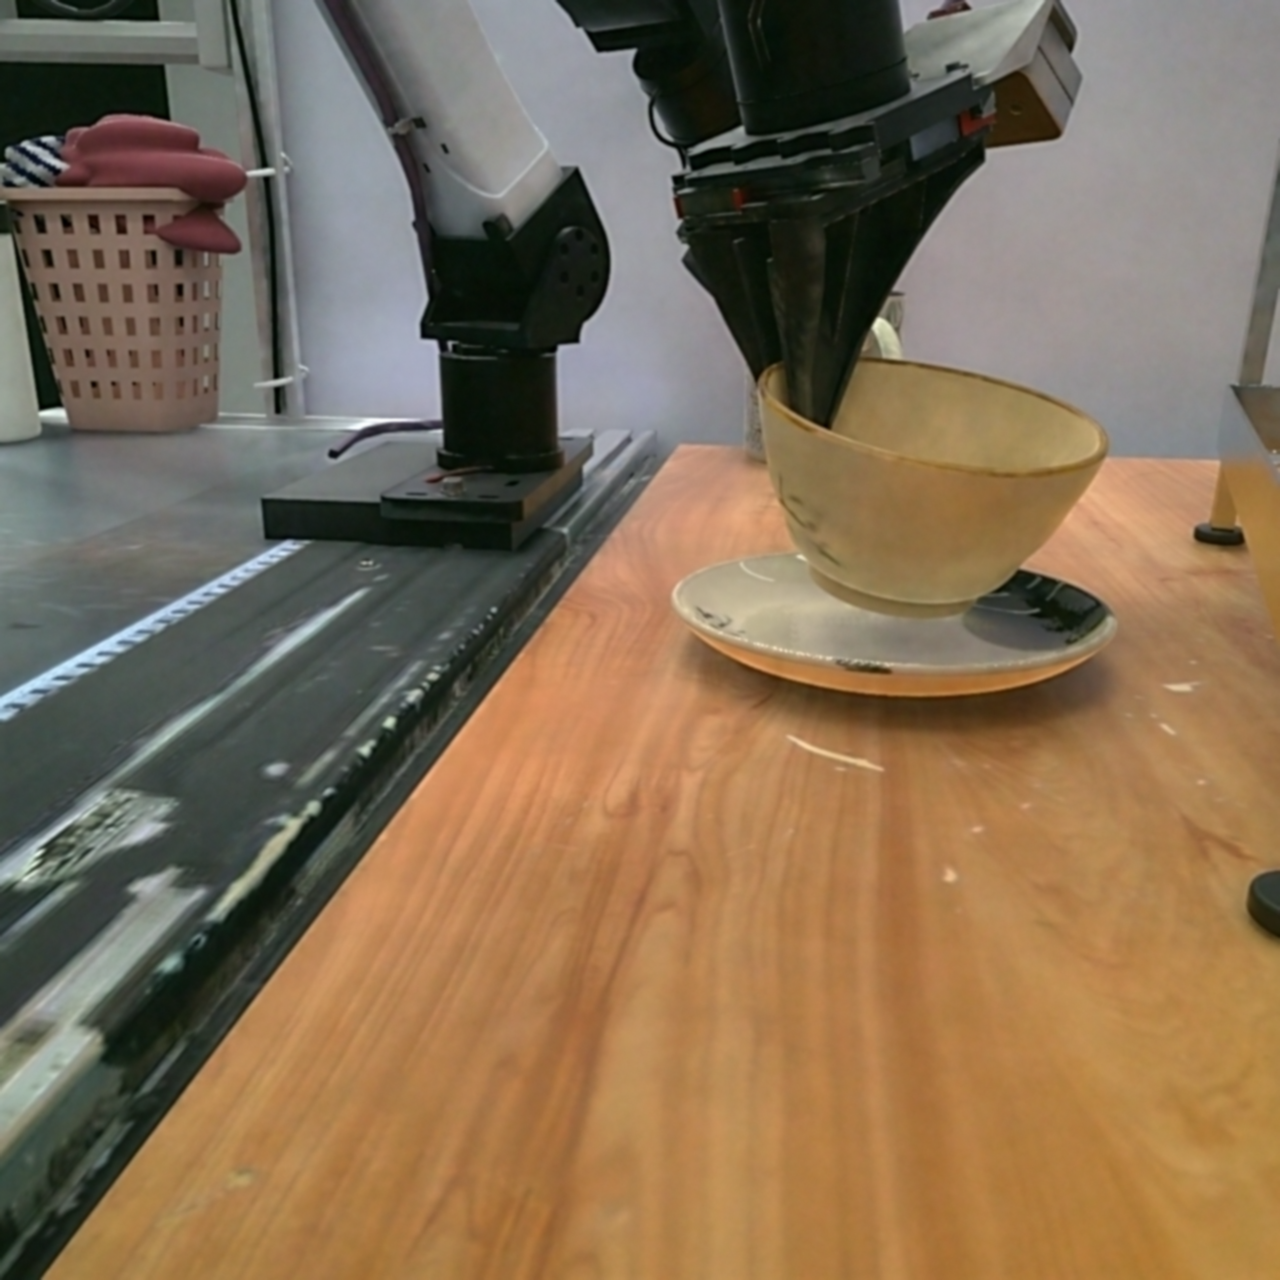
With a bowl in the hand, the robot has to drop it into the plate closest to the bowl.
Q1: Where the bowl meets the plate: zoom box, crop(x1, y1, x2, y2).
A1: crop(450, 170, 1160, 880)
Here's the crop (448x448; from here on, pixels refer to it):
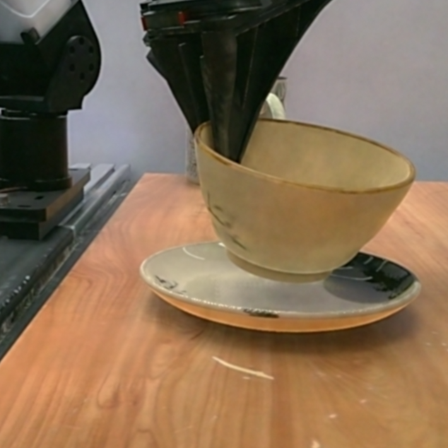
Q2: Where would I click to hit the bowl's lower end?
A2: [278, 259]
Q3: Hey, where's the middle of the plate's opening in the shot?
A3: [275, 271]
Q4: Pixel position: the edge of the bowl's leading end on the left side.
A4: [224, 250]
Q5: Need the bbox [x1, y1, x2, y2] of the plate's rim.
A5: [149, 240, 410, 315]
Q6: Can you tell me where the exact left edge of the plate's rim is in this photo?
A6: [148, 263]
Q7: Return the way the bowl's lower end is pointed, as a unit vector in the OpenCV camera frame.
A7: [-0.10, 0.88, 0.47]
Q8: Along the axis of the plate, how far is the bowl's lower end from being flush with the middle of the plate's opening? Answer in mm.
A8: 7.6 mm
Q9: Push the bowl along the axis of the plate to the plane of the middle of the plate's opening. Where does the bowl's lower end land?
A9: [277, 272]
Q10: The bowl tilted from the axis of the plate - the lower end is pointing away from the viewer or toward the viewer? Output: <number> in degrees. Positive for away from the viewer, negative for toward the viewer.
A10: 8
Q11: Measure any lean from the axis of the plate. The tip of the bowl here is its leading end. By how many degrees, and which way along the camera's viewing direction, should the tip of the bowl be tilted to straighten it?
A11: 8° toward the camera
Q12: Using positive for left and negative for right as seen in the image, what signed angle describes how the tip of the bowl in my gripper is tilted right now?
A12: 7°
